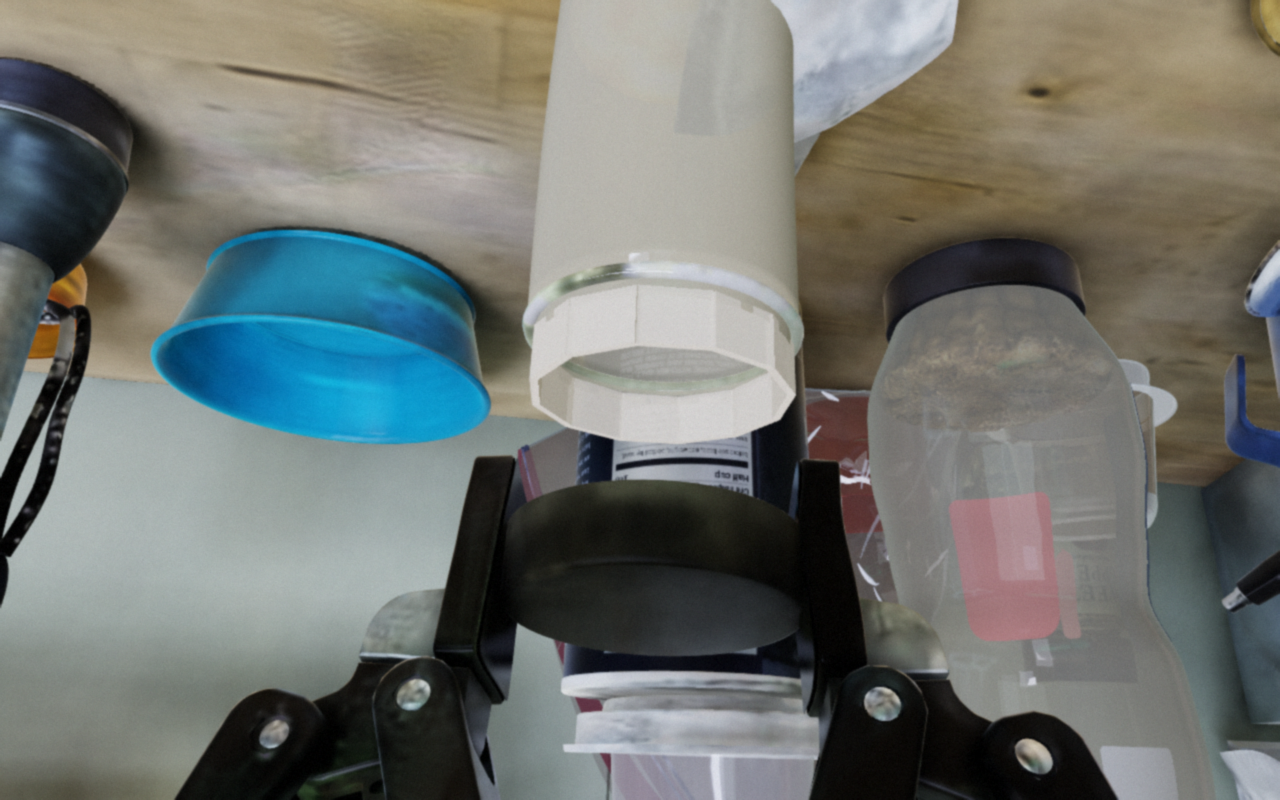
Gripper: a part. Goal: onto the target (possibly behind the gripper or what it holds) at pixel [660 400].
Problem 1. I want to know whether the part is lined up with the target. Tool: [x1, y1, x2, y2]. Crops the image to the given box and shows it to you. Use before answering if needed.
[500, 270, 1020, 790]
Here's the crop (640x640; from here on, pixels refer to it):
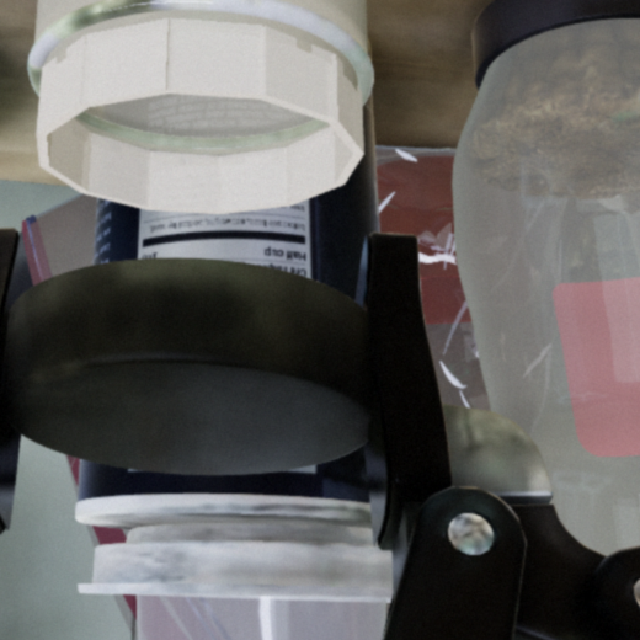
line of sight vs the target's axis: 67.8°

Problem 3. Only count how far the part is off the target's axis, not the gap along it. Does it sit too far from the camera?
Yes.

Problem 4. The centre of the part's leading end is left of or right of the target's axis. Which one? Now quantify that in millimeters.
0.3 mm left

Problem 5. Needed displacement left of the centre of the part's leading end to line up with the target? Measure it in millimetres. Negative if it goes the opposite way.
-0.3

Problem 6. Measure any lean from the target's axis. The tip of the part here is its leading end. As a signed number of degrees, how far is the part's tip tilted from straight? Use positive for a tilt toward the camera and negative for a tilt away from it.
-8.9°

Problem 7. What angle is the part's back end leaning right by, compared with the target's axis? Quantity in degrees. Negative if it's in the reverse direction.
0.0
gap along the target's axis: 21.5 mm
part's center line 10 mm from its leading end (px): (188, 403)
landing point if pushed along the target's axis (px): (194, 189)
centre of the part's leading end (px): (190, 333)
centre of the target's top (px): (197, 160)
